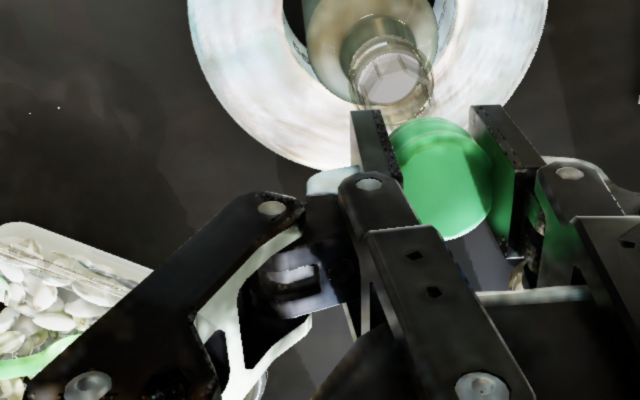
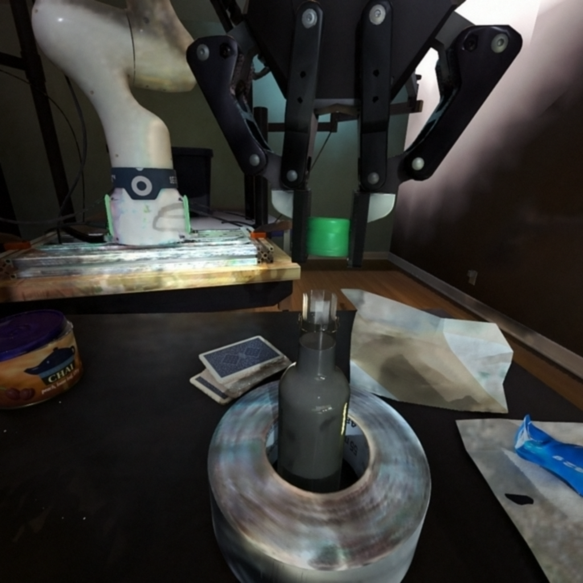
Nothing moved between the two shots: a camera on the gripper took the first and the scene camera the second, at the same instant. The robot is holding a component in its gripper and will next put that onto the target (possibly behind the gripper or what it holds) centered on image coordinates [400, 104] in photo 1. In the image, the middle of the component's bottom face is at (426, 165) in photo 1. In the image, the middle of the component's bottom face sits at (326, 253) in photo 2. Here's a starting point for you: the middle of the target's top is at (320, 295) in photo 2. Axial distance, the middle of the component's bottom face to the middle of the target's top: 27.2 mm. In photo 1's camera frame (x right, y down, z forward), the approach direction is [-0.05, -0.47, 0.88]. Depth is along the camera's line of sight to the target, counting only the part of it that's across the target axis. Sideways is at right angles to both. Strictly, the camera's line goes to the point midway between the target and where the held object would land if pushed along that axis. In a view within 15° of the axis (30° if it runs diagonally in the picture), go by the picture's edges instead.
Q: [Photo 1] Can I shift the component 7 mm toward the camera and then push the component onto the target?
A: No. Tilt the component's back end 3° left and 6° away from the camera, pivoting on its leading end. Then make that move, and guide it straight on.
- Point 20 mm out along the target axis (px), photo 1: (412, 131)
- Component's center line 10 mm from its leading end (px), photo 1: (434, 179)
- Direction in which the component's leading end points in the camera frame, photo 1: [-0.05, -0.36, 0.93]
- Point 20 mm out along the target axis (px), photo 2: (322, 262)
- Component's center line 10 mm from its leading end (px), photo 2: (328, 234)
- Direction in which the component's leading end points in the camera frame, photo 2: [-0.05, 0.97, 0.25]
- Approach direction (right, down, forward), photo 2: [-0.03, 0.93, 0.36]
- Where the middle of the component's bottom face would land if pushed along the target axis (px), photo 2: (323, 299)
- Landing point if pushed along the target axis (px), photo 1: (408, 125)
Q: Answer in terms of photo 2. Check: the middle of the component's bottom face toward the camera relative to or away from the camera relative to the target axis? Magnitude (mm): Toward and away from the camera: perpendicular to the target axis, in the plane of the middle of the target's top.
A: Toward, 6 mm
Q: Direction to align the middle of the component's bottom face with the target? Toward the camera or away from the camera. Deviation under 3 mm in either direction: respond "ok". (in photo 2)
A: Away
